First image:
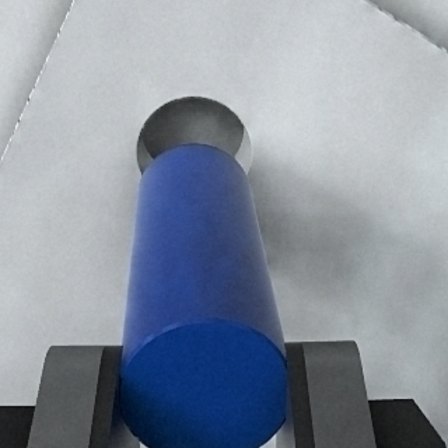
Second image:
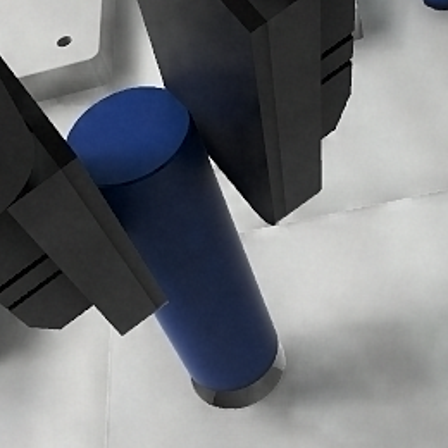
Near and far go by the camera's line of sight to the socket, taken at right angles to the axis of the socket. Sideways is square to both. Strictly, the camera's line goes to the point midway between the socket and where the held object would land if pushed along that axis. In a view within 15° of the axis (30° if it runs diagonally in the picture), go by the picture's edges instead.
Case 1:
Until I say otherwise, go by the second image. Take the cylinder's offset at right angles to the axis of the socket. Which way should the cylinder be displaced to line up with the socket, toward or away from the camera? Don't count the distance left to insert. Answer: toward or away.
away

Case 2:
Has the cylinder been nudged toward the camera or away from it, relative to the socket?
Toward it

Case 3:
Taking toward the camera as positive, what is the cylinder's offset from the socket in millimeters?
3.2 mm
